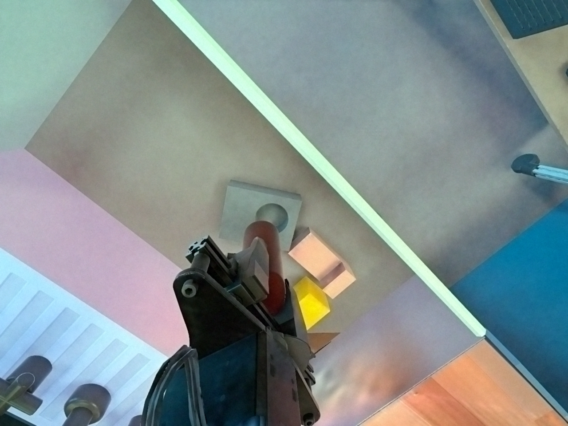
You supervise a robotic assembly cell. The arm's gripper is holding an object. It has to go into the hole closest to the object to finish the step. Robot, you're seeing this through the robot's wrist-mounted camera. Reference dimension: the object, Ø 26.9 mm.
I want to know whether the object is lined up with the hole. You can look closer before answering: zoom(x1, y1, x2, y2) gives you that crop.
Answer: zoom(210, 170, 310, 270)
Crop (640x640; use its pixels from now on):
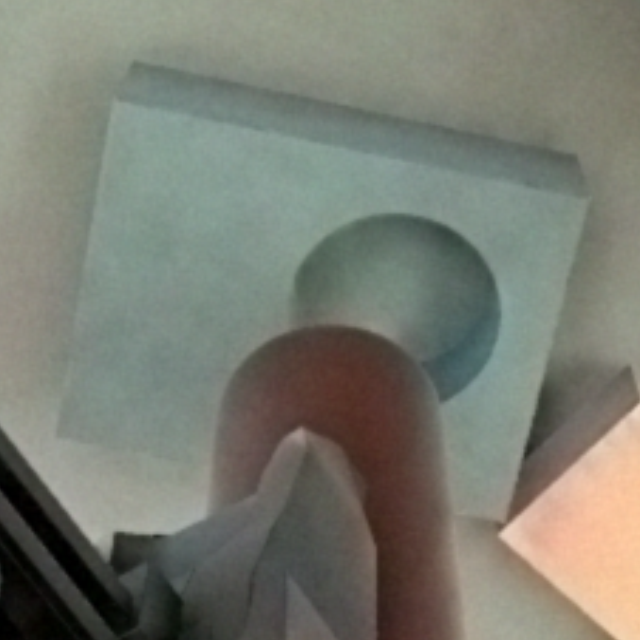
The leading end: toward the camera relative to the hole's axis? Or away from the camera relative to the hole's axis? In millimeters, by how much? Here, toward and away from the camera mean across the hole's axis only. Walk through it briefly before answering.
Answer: Leading end at (329, 423), hole at (394, 315)
Gap along the axis ≈ 26.4 mm
Pushed straight in, it lands at (335, 342)
Its miss has a component of 28.8 px away from the camera
Scale that way ≈ 7.05 px/mm
Offset = 28.8 / 7.05 = 4.1 mm
So: Away, 4.1 mm
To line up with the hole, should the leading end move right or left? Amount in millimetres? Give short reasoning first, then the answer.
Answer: Leading end at (329, 423), hole at (394, 315)
Gap along the axis ≈ 26.4 mm
Pushed straight in, it lands at (335, 342)
Its miss has a component of 58.2 px left
Scale that way ≈ 7.54 px/mm
Offset = 58.2 / 7.54 = 7.7 mm
So: Right, 7.7 mm
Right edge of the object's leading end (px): (441, 425)
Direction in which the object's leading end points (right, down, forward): [-0.07, -0.40, 0.92]
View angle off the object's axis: 28 degrees
